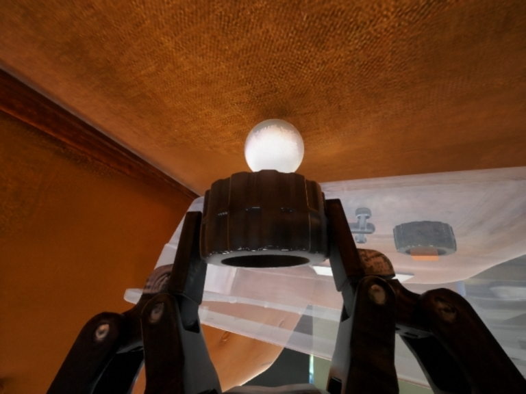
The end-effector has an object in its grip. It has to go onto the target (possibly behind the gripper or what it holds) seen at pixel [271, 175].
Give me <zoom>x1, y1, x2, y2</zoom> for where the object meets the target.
<zoom>180, 140, 340, 300</zoom>
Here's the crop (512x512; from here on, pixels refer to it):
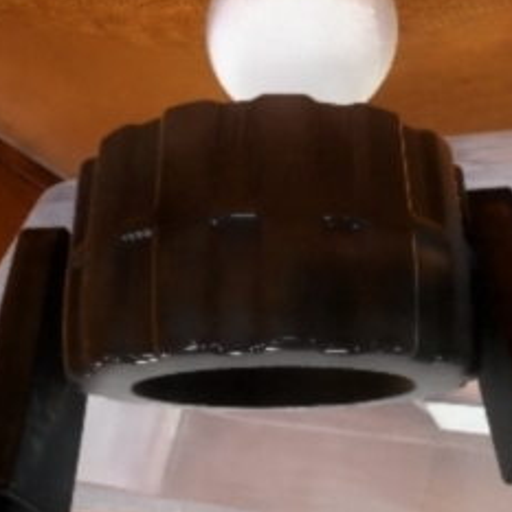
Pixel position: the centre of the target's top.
(293, 111)
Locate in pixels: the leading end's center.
(270, 192)
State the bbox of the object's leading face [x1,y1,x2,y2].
[80, 88, 459, 254]
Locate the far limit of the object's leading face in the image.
(265, 254)
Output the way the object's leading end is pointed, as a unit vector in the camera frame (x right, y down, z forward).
[-0.01, -0.90, 0.44]
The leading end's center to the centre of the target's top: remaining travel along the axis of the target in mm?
17.8 mm
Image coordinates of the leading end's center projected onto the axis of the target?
(285, 200)
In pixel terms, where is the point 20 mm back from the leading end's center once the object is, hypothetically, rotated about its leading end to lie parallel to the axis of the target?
(257, 311)
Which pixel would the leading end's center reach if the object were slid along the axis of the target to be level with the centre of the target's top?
(279, 102)
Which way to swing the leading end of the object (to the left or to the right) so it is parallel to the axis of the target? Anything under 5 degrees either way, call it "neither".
right
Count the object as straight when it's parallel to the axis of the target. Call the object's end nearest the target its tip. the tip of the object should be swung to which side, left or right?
right
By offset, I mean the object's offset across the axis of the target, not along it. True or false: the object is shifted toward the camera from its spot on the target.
True
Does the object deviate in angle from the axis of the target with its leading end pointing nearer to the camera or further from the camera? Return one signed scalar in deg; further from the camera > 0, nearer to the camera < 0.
0
